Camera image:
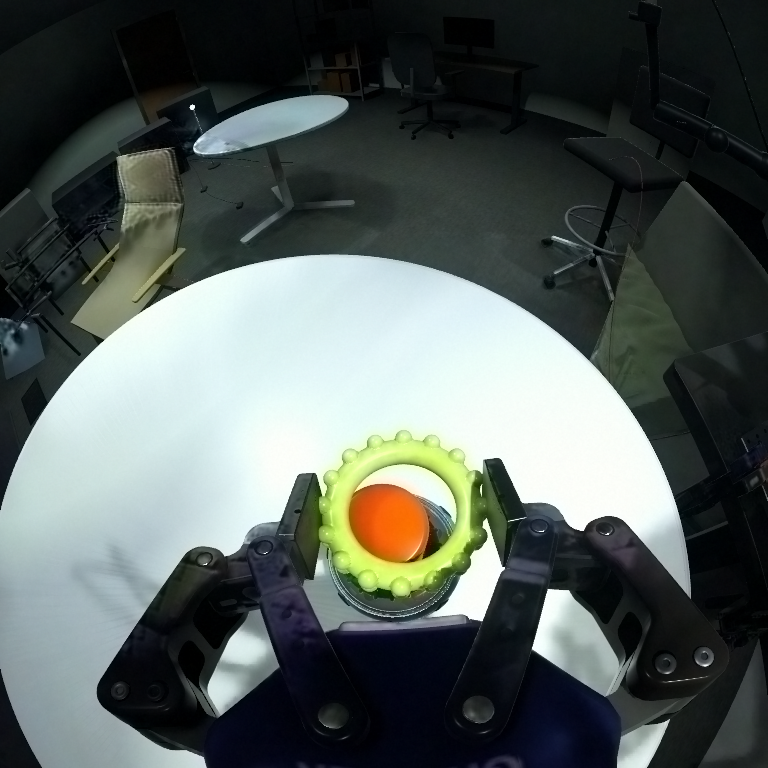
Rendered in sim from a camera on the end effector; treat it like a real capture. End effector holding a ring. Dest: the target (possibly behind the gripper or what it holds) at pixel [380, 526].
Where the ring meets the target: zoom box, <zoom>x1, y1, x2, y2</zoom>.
<zoom>270, 420, 510, 660</zoom>
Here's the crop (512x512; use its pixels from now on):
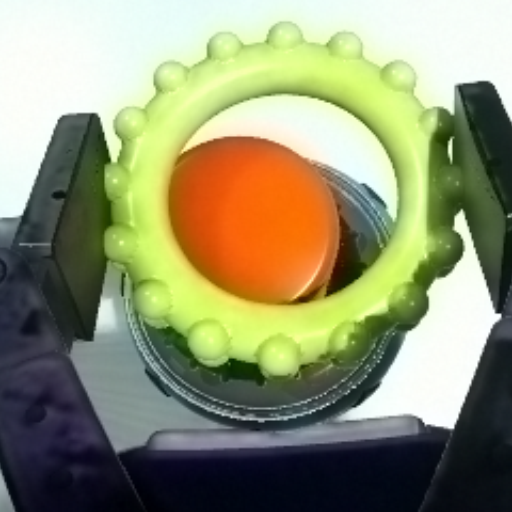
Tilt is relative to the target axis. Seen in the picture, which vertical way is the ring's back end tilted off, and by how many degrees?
Up, 5°
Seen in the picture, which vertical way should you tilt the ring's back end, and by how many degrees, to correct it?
Down, 5°
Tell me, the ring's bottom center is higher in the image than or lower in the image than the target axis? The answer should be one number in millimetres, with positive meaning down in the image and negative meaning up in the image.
-2.9
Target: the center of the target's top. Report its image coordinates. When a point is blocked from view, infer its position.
[236, 228]
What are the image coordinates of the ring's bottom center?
[284, 206]
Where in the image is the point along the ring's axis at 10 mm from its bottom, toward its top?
[282, 190]
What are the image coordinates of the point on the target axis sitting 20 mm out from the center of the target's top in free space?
[225, 207]
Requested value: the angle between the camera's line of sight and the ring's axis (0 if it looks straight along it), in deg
17°
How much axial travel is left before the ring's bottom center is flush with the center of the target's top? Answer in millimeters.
Hard to tell when looking along the axis: roughly 0 to 12 mm. A look from the side would settle it.
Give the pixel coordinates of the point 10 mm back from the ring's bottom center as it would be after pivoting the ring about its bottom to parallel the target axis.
[282, 195]
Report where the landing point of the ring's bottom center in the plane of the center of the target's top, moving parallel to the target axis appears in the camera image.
[285, 212]
